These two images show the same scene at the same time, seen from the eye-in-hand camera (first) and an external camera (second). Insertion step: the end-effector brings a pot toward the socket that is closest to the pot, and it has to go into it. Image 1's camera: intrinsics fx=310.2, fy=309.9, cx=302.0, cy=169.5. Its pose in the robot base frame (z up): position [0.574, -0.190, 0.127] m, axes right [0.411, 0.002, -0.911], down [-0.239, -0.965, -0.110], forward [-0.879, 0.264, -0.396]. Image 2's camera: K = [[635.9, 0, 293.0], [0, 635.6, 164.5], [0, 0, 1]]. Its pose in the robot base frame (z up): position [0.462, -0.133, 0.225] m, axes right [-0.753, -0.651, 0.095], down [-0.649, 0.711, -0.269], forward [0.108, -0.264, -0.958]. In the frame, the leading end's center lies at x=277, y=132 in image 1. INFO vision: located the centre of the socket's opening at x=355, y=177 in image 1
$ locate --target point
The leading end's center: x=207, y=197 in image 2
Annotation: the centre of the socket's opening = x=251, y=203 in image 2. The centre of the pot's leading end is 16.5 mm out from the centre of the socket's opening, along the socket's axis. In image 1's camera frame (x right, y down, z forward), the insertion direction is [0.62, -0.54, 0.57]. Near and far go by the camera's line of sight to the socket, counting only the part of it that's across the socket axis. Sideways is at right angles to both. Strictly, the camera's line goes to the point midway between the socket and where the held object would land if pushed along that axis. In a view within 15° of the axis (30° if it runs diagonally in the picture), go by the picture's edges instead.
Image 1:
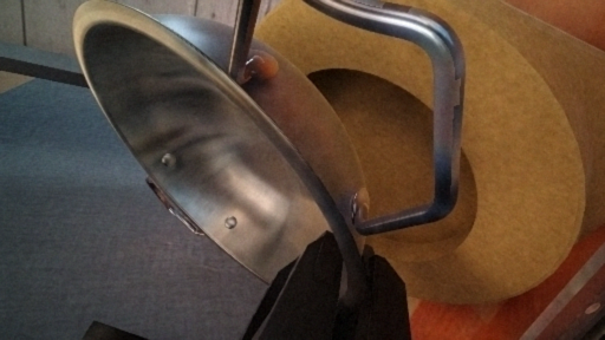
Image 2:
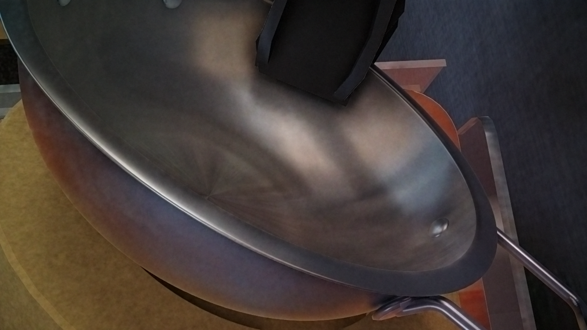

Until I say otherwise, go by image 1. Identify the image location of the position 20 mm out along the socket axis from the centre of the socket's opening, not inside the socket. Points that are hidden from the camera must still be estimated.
x=323, y=210
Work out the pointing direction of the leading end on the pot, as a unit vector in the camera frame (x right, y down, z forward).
[0.60, -0.62, 0.50]
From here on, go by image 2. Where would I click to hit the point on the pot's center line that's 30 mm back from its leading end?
x=279, y=82
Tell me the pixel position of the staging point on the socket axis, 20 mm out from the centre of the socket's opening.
x=283, y=144
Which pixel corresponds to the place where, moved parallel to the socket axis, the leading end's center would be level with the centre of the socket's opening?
x=180, y=251
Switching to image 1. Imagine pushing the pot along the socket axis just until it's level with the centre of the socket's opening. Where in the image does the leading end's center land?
x=308, y=110
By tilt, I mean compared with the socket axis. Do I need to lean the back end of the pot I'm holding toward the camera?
Yes.
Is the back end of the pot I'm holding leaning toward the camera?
No.
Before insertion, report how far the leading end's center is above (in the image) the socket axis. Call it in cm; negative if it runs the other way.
2.95
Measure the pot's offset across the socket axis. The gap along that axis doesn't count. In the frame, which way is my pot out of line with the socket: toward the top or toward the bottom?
top
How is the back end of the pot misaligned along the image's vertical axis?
Tilted down
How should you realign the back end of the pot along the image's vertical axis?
Tilt it up
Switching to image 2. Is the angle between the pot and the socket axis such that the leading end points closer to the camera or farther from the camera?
closer
